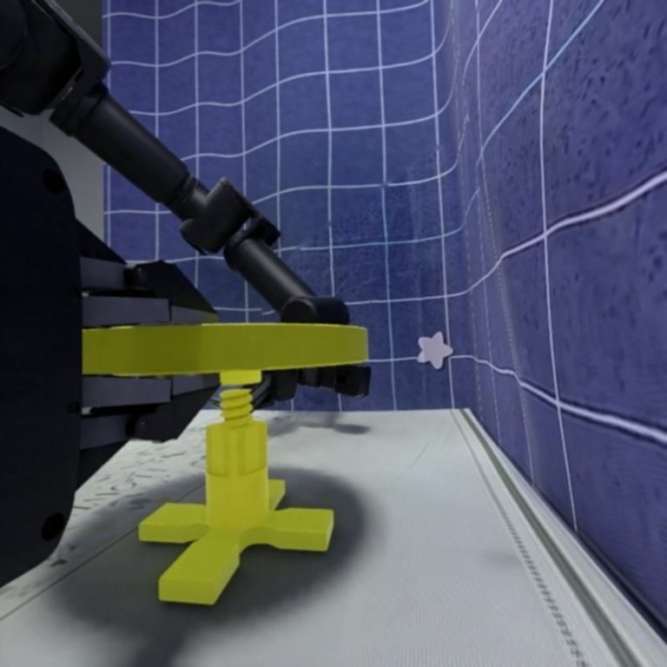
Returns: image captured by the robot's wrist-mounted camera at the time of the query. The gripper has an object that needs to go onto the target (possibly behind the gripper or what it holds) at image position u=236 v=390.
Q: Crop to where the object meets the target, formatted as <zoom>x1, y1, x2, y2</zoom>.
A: <zoom>170, 320, 280, 430</zoom>
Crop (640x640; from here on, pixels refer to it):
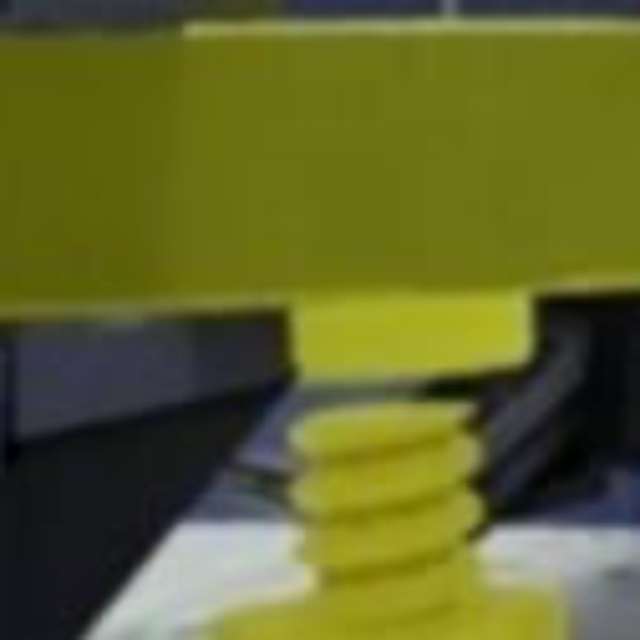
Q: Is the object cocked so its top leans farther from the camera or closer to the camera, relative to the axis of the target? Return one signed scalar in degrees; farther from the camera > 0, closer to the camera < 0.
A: +1
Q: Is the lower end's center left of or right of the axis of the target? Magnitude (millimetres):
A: 3.2 mm left
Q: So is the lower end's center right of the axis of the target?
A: no
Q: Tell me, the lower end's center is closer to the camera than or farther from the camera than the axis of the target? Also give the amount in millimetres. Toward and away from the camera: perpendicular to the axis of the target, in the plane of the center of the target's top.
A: Can't tell exactly from this view: probably between 3.0 mm closer and 18.0 mm farther. I'd look again from closer, or from another side.
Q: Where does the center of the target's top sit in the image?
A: (385, 413)
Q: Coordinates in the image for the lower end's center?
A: (356, 367)
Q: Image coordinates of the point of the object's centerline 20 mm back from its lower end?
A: (352, 202)
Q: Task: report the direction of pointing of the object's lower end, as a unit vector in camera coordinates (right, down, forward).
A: [0.03, 1.00, -0.05]
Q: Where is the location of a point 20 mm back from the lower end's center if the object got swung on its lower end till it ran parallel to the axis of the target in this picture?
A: (353, 202)
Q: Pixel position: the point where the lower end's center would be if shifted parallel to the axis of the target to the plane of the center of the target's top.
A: (357, 412)
